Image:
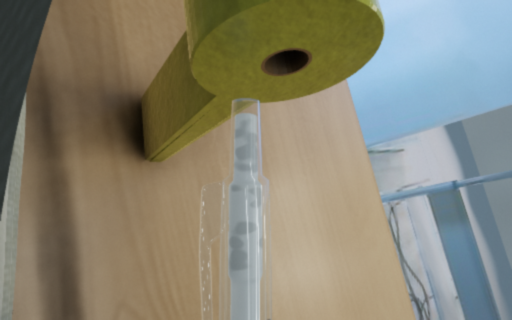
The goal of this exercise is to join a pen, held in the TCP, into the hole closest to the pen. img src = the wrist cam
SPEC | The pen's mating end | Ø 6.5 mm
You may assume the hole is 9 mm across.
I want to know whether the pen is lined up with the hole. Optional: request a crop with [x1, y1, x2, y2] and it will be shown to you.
[100, 0, 400, 300]
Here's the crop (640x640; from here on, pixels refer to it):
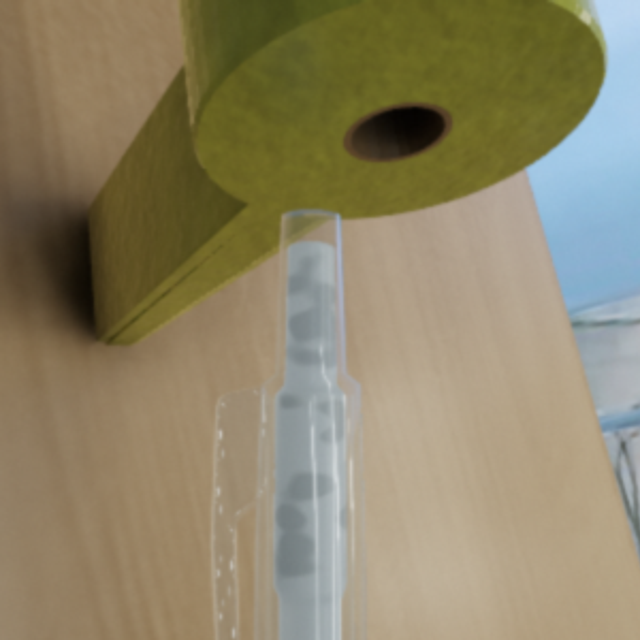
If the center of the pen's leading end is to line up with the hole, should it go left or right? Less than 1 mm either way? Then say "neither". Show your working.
Leading end at [311, 214], hole at [397, 134]
Gap along the axis ≈ 6.0 mm
Pushed straight in, it lands at [302, 156]
Its miss has a component of 97.4 px left
Scale that way ≈ 10.54 px/mm
Offset = 97.4 / 10.54 = 9.2 mm
=> right
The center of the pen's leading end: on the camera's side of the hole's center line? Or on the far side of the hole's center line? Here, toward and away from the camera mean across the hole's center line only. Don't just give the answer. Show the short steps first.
Leading end at [311, 214], hole at [397, 134]
Gap along the axis ≈ 6.0 mm
Pushed straight in, it lands at [302, 156]
Its miss has a component of 4.5 px away from the camera
Scale that way ≈ 5.28 px/mm
Offset = 4.5 / 5.28 = 0.9 mm
=> far side
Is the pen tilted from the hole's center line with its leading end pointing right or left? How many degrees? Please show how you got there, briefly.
Leading end at [311, 214]
30 mm back along its center line: [311, 540]
If it were straight, that would be at [359, 542]
The difference has a component of 52.6 px left
At about 11.42 px/mm, that's 52.6 / 11.42 = 4.6 mm
Its back end leans asin(4.6 / 30) = 9° that way, so its leading end points right
=> right, 9 degrees
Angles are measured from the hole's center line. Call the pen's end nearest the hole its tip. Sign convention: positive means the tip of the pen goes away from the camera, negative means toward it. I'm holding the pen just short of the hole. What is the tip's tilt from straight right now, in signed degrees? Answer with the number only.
-8
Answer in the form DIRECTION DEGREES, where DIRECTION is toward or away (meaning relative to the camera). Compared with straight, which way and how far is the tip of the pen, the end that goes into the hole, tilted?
toward 8
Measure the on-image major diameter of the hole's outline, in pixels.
96 px
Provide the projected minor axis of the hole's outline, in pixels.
48 px
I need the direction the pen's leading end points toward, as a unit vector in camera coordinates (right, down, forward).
[0.00, -1.00, 0.09]
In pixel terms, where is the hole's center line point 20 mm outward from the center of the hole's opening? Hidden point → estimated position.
[435, 338]
